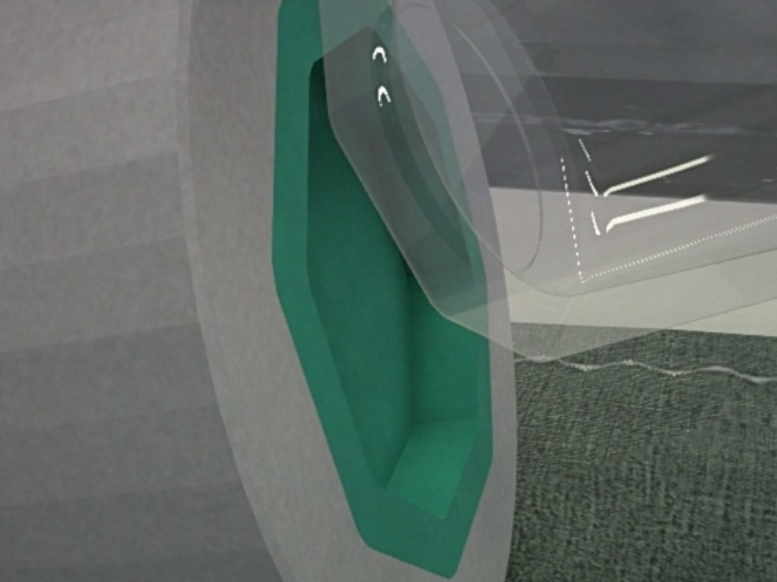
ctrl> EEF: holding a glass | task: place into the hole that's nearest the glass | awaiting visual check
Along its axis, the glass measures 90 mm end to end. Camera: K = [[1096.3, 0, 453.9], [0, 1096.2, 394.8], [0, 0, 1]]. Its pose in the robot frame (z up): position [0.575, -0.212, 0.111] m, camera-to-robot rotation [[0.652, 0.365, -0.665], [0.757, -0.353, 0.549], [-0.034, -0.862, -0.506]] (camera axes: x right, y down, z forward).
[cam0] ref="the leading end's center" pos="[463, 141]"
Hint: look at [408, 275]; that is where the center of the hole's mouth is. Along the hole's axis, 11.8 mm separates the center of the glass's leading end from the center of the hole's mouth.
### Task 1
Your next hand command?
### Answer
Swing the glass's tail end 12.5° down in the image and 11.7° away from the camera, pivoting on its leading end. Shift the glass 17.4 mm down in the image. Then push it straight in.

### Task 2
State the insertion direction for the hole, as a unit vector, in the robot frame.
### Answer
[-0.77, -0.60, -0.22]

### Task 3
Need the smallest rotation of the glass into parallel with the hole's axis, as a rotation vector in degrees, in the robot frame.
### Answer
[-11, 11, 7]

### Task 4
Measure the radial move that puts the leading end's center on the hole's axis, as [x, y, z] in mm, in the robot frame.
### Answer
[6.0, -1.8, -16.2]

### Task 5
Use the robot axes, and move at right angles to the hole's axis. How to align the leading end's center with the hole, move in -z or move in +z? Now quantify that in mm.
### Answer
16.2 mm -z

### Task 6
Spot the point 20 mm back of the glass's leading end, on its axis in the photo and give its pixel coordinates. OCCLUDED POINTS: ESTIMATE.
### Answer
[588, 81]

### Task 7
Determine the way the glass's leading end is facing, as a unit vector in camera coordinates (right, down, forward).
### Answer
[-0.82, 0.28, 0.50]

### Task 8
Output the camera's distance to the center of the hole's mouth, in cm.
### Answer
16.2 cm

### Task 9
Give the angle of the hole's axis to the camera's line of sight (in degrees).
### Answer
71.6

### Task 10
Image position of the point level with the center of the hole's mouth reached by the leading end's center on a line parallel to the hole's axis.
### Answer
[385, 156]

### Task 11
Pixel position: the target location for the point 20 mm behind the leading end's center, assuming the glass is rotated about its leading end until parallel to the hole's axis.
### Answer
[603, 114]
